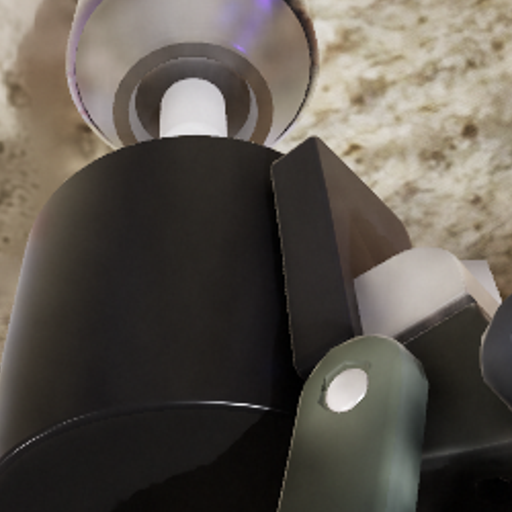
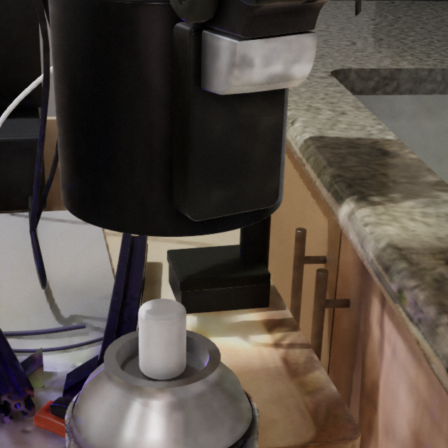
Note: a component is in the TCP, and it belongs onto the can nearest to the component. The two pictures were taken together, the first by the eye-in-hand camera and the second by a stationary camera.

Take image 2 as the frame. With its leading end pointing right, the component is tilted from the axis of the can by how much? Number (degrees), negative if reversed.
0
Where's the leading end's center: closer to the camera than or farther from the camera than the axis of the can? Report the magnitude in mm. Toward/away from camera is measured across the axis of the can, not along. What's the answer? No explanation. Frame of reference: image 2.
0.4 mm closer
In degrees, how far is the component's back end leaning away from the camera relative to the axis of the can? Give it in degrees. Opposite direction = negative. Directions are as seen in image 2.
0
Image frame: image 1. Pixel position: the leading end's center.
[196, 281]
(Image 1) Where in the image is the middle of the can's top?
[193, 155]
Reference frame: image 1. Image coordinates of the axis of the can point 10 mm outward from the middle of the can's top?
[193, 188]
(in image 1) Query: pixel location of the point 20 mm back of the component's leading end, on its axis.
[196, 378]
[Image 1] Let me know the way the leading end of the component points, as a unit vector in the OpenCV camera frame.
[-0.03, -0.63, 0.78]
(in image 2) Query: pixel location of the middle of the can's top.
[162, 307]
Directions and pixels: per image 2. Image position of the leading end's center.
[172, 193]
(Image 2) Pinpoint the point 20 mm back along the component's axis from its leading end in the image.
[172, 109]
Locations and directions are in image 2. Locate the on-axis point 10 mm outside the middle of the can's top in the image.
[162, 271]
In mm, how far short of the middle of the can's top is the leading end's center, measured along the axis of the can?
30.4 mm
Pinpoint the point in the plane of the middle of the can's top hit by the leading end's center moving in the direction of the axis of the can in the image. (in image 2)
[172, 308]
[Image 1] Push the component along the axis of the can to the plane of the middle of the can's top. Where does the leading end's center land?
[194, 167]
